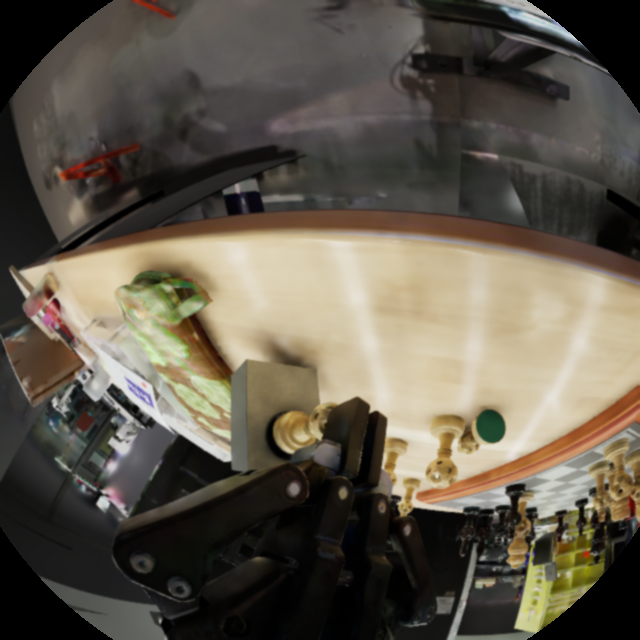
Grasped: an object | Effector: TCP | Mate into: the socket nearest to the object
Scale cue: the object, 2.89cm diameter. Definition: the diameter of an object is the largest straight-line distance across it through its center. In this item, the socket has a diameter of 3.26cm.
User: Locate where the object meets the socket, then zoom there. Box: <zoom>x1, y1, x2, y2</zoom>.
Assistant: <zoom>250, 370, 350, 470</zoom>
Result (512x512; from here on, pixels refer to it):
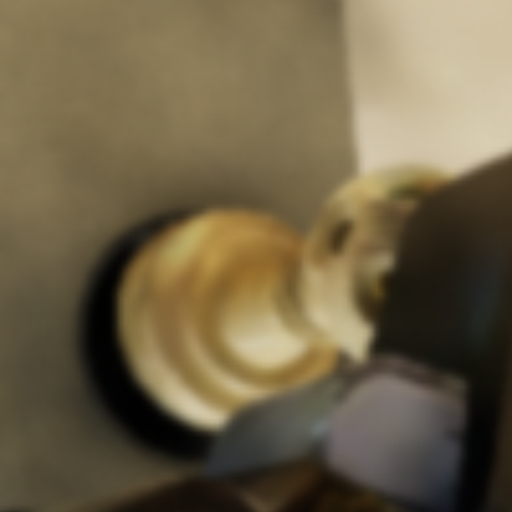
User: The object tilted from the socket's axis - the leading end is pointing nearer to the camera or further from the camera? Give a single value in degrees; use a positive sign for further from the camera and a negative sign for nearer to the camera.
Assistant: -1
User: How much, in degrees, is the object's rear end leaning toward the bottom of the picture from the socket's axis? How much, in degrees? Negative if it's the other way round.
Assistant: -1
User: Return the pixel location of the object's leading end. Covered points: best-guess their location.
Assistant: (218, 323)
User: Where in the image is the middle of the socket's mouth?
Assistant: (202, 340)
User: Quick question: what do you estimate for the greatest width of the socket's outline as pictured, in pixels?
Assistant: 244 px
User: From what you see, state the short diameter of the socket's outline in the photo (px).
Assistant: 220 px
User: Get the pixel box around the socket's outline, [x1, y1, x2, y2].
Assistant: [85, 221, 310, 462]
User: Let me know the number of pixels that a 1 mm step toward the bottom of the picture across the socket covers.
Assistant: 7.5
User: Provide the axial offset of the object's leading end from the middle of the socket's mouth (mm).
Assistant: 2.5 mm
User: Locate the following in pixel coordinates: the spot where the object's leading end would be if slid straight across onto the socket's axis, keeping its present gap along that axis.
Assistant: (211, 339)
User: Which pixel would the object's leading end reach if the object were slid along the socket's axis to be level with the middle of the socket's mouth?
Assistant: (210, 325)
